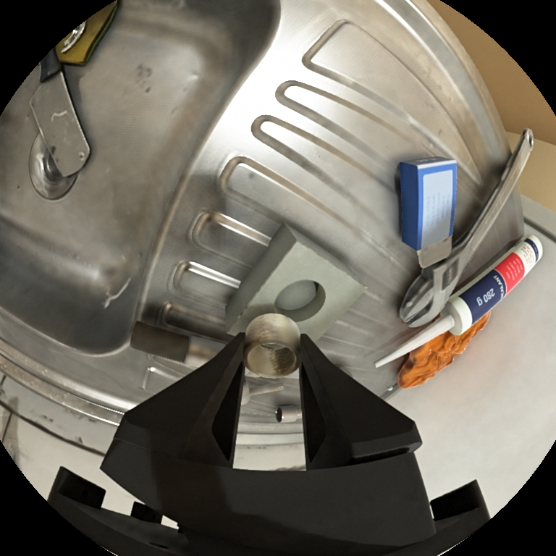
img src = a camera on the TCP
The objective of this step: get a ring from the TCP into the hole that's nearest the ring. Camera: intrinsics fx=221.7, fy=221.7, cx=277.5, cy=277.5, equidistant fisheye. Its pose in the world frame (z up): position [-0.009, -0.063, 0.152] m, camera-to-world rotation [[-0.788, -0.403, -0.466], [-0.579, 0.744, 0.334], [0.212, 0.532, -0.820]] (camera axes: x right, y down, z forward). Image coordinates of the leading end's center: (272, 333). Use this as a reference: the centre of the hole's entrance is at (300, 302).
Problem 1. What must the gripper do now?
Swing the ring's rear end 10.6° to the right and 9.1° further from the camera, pivoting on its leading end. Move the ring 20.8 mm to the right and 4.7 mm nearer to the camera. Then slide it straight in.
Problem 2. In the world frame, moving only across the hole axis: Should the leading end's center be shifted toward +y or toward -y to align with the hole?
-y
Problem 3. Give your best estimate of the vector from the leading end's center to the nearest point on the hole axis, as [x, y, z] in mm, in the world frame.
[-9.0, -19.3, 0.0]
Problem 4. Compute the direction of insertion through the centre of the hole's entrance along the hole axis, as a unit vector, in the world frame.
[0.00, 0.00, -1.00]
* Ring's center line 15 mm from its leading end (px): (272, 353)
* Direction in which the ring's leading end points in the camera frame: [0.01, -0.46, 0.89]
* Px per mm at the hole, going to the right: 1.7
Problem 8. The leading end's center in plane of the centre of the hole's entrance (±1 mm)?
No
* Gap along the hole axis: 11.4 mm
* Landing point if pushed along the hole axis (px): (269, 320)
